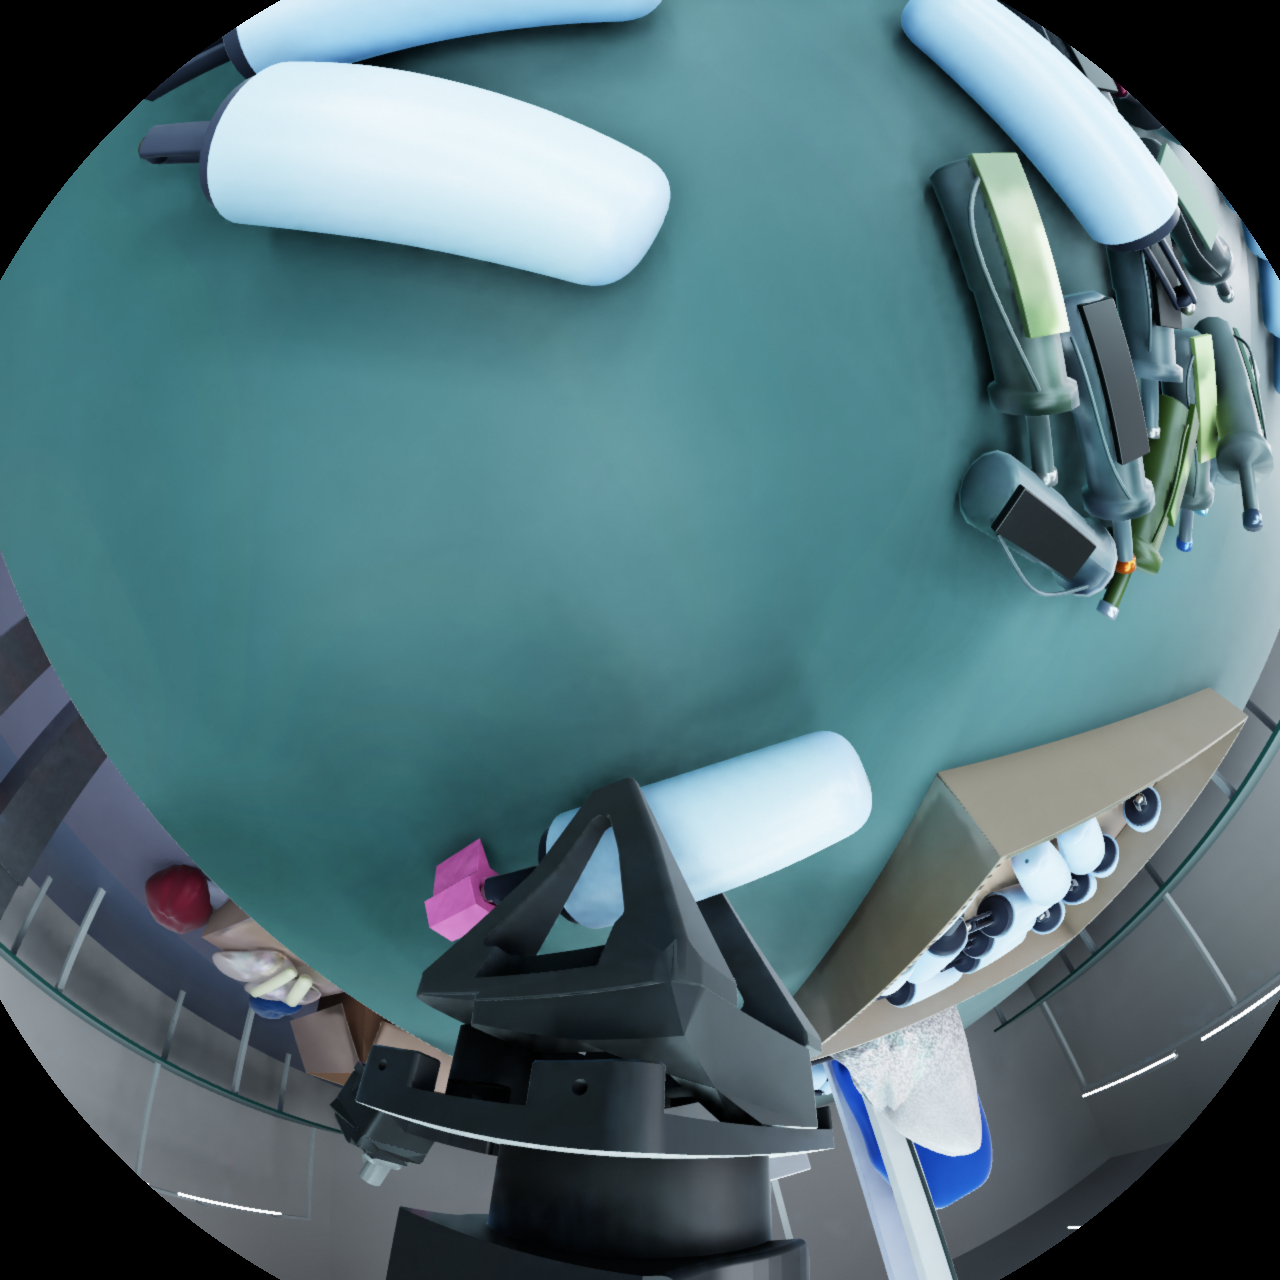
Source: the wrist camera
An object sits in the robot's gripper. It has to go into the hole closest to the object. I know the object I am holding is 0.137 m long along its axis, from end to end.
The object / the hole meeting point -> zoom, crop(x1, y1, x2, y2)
crop(420, 830, 520, 930)
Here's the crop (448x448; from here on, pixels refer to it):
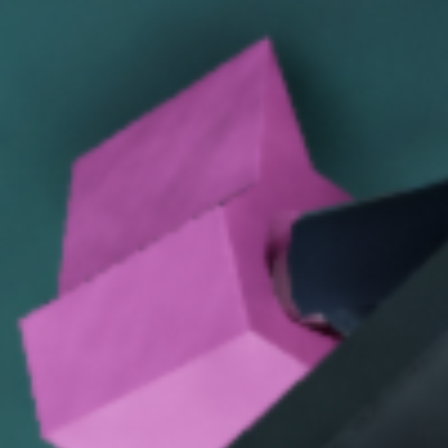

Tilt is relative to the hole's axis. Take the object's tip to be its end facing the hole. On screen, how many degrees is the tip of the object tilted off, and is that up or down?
12°, up

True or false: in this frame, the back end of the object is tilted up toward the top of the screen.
False

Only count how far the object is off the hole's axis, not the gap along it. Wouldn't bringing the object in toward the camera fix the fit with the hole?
No
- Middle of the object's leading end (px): [283, 288]
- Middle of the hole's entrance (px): [324, 275]
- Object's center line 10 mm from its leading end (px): [373, 268]
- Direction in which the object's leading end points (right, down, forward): [-0.87, 0.42, 0.26]

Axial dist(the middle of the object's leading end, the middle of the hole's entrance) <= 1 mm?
Yes
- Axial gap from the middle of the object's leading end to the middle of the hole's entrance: 0.2 mm
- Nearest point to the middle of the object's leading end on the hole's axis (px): [326, 274]
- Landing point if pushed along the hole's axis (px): [281, 288]
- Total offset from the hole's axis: 5.4 mm
